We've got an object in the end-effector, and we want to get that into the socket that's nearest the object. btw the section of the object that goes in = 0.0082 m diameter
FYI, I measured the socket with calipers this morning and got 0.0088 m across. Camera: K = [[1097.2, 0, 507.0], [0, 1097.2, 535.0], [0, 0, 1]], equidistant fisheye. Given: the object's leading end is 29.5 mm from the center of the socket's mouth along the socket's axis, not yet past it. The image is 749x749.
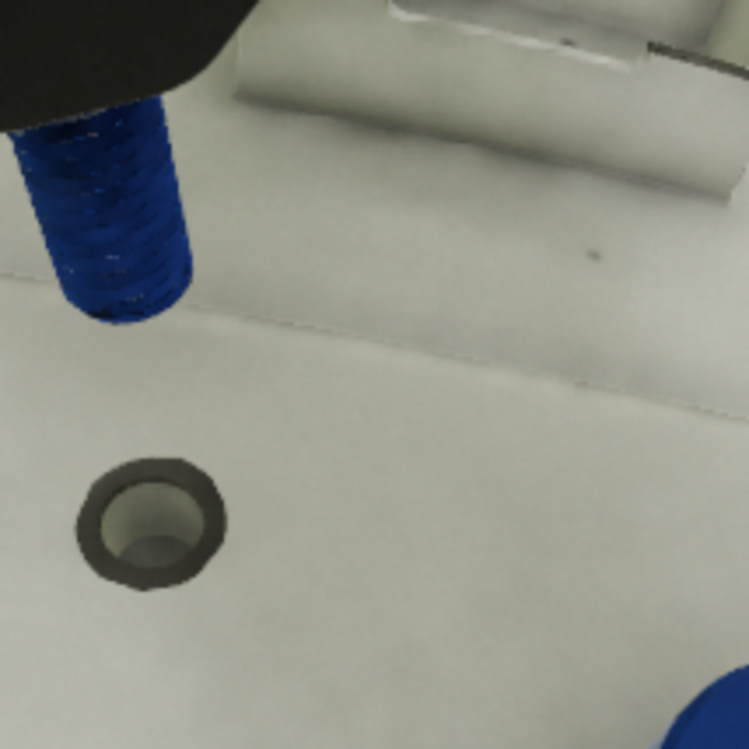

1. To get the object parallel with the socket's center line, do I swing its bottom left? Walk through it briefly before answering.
Bottom at (127, 273)
10 mm back along its center line: (96, 157)
If it were straight, that would be at (120, 148)
The difference has a component of 24.4 px left
At about 18.13 px/mm, that's 24.4 / 18.13 = 1.3 mm
Its rear end leans asin(1.3 / 10) = 7° that way, so its bottom points right
Answer: Yes
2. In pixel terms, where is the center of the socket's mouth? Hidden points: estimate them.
(151, 521)
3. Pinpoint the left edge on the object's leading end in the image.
(62, 286)
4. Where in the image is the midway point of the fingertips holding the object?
(44, 14)
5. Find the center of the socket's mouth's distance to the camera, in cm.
9.2 cm
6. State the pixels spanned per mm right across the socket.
11.9
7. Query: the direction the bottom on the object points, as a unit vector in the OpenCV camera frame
[-0.10, 0.44, 0.89]
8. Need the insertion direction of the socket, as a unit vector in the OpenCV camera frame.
[-0.22, 0.50, 0.84]
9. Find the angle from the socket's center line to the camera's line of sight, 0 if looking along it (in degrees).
31 degrees
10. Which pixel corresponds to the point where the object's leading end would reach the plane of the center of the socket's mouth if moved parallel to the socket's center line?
(150, 521)
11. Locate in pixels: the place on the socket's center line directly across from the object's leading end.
(128, 273)
